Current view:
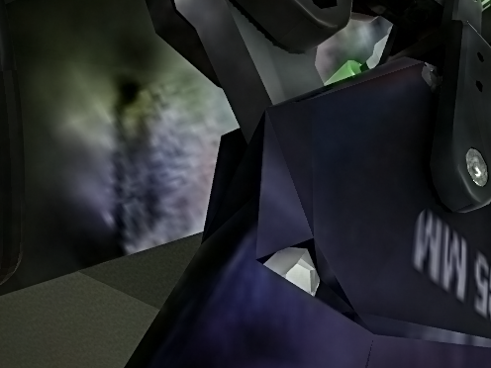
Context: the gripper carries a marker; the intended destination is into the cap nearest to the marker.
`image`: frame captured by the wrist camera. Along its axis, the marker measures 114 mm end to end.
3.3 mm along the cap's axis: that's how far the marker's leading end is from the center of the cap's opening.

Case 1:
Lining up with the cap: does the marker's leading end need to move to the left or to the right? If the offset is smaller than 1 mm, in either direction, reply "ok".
ok
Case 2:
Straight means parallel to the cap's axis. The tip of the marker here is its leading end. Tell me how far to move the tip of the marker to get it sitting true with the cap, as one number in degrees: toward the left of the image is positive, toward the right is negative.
-9°
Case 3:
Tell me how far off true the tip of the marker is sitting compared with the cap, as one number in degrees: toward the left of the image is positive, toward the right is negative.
9°
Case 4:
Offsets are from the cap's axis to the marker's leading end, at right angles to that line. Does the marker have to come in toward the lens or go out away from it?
out
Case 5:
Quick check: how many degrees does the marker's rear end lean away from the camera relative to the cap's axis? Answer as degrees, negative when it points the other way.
-8
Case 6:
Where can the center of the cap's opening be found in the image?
(362, 73)
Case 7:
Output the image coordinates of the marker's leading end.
(363, 70)
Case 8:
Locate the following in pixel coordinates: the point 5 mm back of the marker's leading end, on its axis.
(371, 64)
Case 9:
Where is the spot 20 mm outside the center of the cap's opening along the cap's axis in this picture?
(391, 43)
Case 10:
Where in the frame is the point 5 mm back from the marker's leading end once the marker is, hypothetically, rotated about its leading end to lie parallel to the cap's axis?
(370, 63)
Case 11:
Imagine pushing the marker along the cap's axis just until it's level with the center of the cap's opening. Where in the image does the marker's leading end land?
(358, 75)
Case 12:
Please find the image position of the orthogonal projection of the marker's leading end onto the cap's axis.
(366, 68)
